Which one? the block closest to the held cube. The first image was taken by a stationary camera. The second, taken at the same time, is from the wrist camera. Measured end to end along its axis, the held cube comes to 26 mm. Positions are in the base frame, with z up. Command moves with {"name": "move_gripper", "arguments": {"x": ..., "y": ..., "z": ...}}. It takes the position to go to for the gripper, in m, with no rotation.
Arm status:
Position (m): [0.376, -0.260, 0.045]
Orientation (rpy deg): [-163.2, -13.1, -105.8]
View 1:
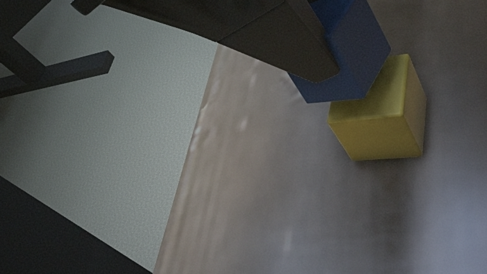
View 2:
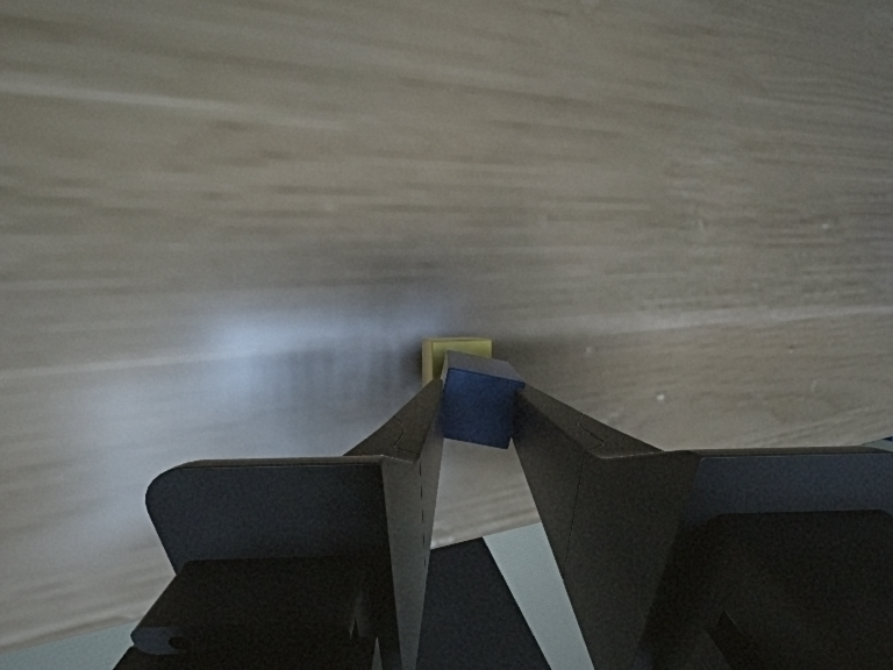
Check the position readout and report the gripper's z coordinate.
0.045 m

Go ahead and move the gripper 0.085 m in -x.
{"name": "move_gripper", "arguments": {"x": 0.291, "y": -0.260, "z": 0.045}}

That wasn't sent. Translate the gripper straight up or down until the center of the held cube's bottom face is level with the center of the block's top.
{"name": "move_gripper", "arguments": {"x": 0.376, "y": -0.260, "z": 0.037}}
